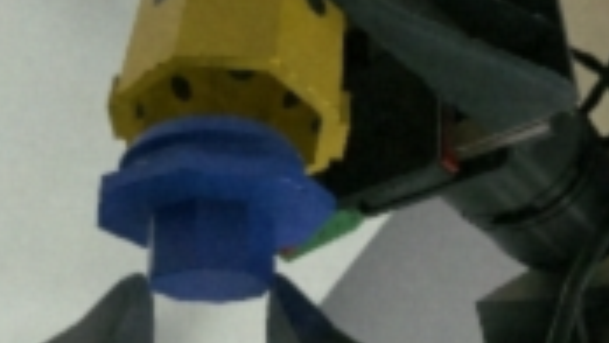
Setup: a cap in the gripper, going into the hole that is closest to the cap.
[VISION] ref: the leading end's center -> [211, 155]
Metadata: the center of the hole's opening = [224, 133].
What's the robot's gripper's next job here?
Tilt the cap's rear end 7° left and 9° to the near side, pivoting on its leading end. Shift the cap 2.0 mm right. Then slide it straight in.

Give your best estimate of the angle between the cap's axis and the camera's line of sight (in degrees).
64

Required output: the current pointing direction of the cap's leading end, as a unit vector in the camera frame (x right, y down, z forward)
[0.03, -0.93, 0.36]

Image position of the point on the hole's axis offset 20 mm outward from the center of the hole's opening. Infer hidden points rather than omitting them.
[212, 211]

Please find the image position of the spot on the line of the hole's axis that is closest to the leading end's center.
[221, 156]

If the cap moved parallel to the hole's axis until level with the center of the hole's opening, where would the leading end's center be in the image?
[215, 132]
